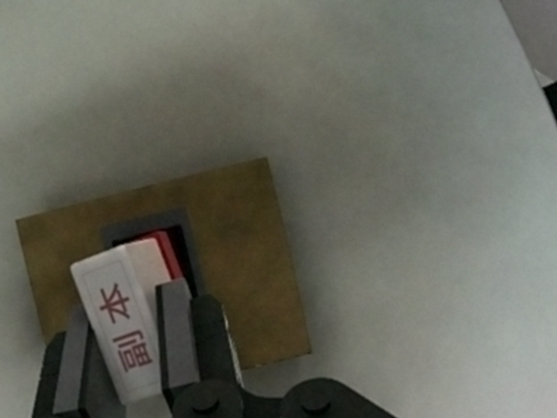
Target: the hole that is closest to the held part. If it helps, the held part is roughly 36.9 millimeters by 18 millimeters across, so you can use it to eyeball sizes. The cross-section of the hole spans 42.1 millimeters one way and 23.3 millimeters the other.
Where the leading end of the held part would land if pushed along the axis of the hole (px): (161, 294)
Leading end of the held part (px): (159, 296)
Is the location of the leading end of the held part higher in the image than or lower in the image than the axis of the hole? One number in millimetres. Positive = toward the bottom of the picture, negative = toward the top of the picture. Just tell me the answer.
0
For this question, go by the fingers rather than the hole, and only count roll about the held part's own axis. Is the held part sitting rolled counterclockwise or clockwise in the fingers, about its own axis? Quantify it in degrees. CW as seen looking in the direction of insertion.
Counterclockwise, 5°
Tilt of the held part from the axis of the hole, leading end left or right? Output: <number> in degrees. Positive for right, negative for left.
2
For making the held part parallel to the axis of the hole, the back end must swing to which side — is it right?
Yes
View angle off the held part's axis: 9°
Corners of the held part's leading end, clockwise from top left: (112, 251), (165, 231), (207, 341), (153, 360)
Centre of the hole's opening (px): (161, 295)
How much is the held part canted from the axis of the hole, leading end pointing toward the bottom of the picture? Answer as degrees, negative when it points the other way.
0
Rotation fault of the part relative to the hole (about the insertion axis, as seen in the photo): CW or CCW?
CCW
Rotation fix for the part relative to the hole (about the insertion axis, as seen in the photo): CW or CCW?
CW
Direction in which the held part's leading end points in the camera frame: [0.16, -0.04, 0.99]
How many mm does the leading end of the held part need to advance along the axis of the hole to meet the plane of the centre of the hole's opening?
Unclear when looking along the axis: about 0 to 16 mm. A side view would settle it.
